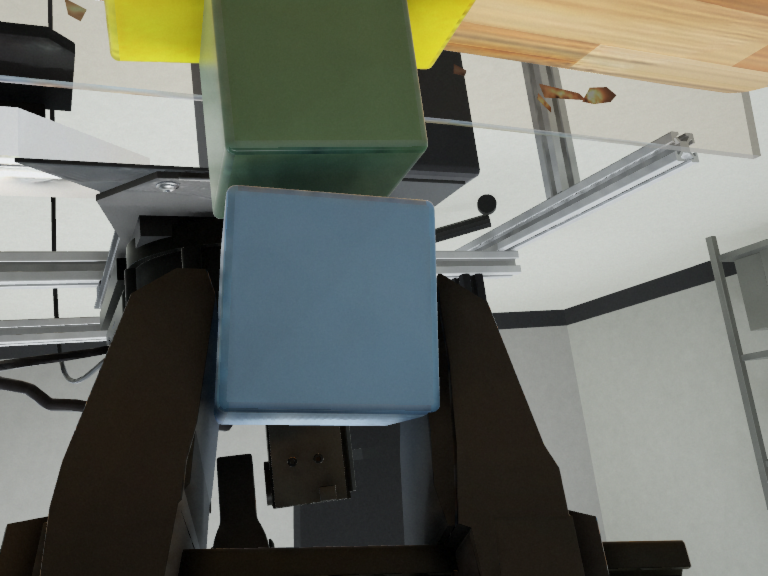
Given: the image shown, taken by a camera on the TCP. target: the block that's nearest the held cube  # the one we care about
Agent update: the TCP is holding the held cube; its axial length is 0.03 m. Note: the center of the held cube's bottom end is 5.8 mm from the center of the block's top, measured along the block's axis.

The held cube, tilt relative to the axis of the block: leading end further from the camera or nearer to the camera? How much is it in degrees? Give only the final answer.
further, 1°
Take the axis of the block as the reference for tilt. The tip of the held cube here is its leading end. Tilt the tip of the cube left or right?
Left
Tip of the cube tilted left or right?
Right
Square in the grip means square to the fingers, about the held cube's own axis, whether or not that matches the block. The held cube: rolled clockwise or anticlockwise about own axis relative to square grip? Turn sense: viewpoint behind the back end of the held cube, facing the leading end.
clockwise
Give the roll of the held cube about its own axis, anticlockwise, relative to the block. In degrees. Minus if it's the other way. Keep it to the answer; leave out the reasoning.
+3
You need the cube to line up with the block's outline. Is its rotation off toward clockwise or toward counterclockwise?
It's off toward counterclockwise.
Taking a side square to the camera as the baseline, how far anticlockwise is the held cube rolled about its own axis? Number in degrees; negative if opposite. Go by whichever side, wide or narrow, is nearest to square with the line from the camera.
-8
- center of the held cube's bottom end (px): (319, 223)
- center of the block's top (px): (313, 188)
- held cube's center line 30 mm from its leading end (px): (315, 419)
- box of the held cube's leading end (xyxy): [221, 181, 436, 254]
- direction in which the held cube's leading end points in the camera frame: [0.00, -0.97, 0.24]
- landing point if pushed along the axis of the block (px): (315, 187)
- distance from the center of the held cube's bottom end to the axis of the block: 0.2 mm
